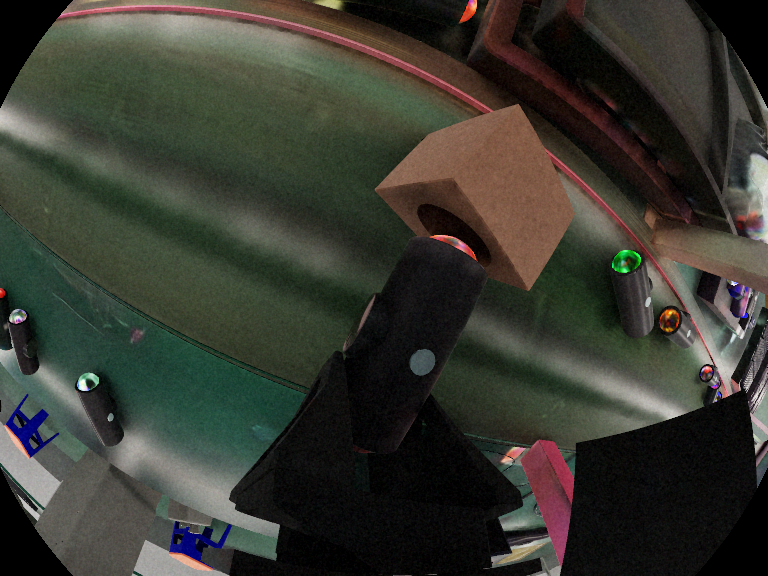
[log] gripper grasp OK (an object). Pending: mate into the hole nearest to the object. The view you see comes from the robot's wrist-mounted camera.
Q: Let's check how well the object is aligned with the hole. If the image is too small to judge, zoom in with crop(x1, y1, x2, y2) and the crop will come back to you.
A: crop(200, 90, 570, 460)
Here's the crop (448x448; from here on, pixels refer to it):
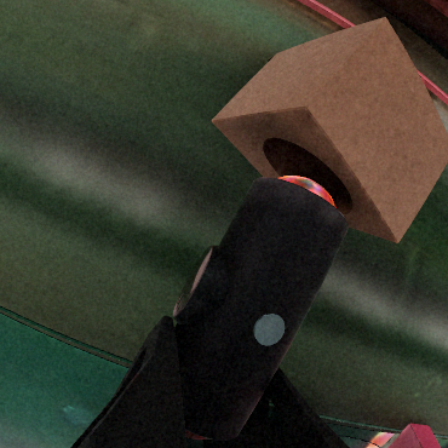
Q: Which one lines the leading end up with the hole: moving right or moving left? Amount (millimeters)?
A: Left, 3.1 mm
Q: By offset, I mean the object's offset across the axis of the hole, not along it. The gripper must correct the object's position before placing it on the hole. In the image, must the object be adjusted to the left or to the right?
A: To the left
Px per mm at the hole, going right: 2.3
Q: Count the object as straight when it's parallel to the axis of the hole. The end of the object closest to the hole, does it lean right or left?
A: It leans left.
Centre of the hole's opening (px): (306, 177)
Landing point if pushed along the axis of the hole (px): (314, 180)
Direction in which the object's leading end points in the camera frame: [0.47, -0.88, 0.10]
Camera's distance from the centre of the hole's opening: 15.5 cm
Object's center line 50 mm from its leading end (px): (256, 290)
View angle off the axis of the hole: 69.3 degrees
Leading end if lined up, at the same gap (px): (303, 181)
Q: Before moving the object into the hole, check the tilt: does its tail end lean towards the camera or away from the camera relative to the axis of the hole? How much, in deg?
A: Towards, 0.8 degrees
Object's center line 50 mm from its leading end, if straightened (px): (235, 276)
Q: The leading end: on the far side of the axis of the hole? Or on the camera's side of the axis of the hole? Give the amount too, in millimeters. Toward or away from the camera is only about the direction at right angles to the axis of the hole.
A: Camera's side, 3.8 mm
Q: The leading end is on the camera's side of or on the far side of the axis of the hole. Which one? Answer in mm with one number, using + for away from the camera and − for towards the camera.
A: -3.8
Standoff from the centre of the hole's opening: 2.2 mm
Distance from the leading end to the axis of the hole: 4.9 mm
